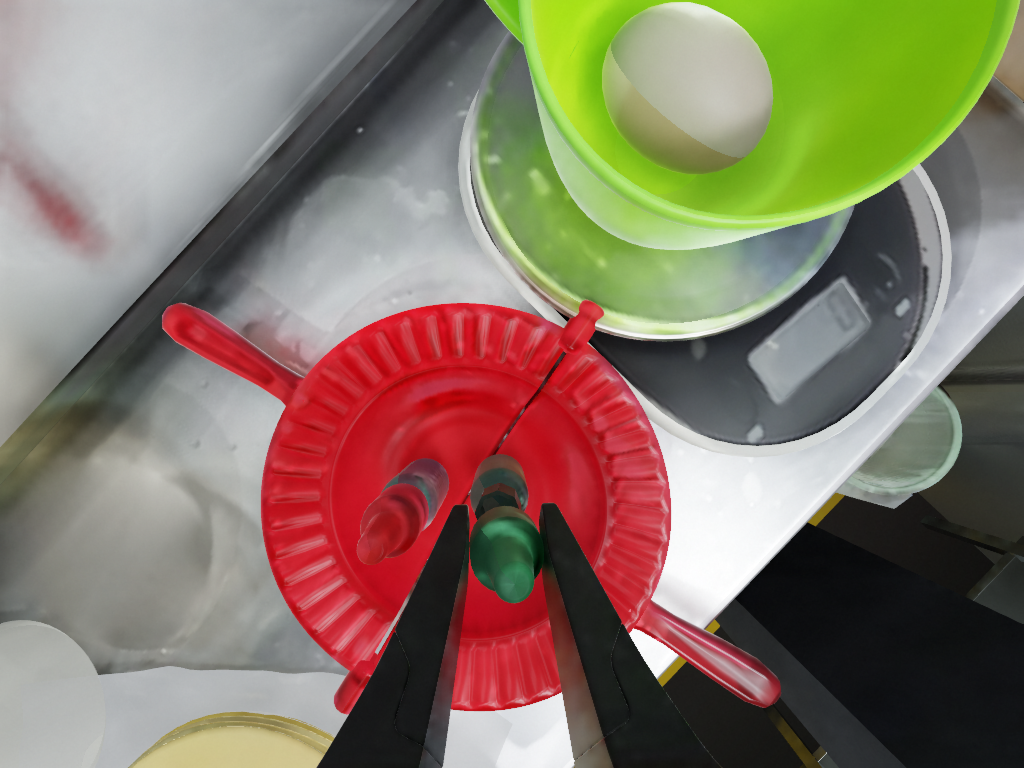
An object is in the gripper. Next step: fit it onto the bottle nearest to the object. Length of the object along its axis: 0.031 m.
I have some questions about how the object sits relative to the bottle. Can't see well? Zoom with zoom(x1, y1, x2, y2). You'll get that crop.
zoom(370, 450, 550, 630)
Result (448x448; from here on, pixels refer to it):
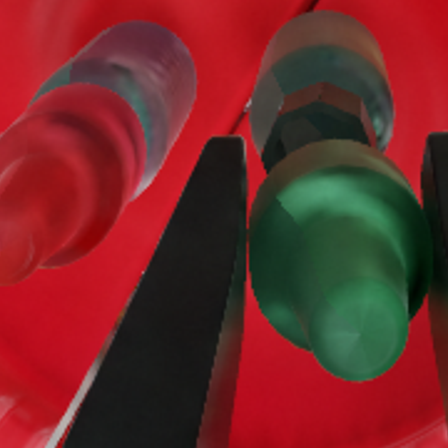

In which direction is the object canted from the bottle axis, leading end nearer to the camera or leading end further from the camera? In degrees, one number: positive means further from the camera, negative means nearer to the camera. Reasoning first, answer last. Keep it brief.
Leading end at (333, 223)
30 mm back along its center line: (343, 326)
If it were straight, that would be at (319, 355)
The difference has a component of 31.1 px nearer to the camera
At about 11.33 px/mm, that's 31.1 / 11.33 = 2.7 mm
Its tail end leans asin(2.7 / 30) = 5° that way, so its leading end points further from the camera
Answer: +5

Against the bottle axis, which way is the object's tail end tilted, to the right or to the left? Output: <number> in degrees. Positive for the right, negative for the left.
+3

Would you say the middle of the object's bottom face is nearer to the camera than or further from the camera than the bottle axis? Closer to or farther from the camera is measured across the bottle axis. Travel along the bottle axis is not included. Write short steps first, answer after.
Leading end at (333, 223), bottle at (317, 157)
Gap along the axis ≈ 18.8 mm
Pushed straight on, it lands at (339, 170)
Its miss has a component of 9.2 px further from the camera
Scale that way ≈ 7.25 px/mm
Offset = 9.2 / 7.25 = 1.3 mm
Answer: Further
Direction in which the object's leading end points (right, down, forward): [-0.05, 0.09, 0.99]
